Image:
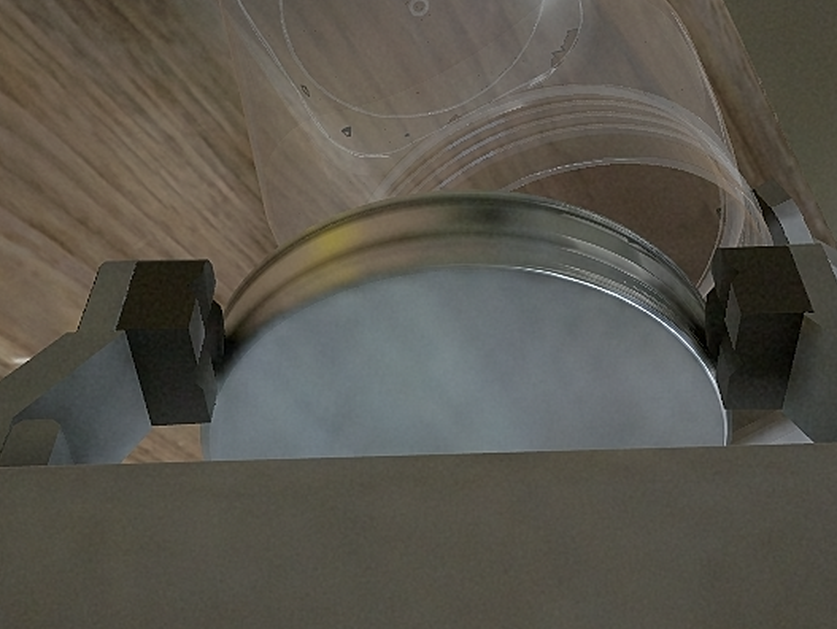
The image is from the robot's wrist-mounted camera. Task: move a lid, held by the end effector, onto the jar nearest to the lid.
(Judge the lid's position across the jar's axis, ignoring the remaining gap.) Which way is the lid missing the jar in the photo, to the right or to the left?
It's missing it to the left.
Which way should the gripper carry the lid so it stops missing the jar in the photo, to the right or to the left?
It should carry it to the right.
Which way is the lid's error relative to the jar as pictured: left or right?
Left
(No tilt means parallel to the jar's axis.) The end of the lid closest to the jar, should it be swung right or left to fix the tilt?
It should be swung left.
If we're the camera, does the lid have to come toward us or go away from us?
away from us
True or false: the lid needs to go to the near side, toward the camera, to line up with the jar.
False
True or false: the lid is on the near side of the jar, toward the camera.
True
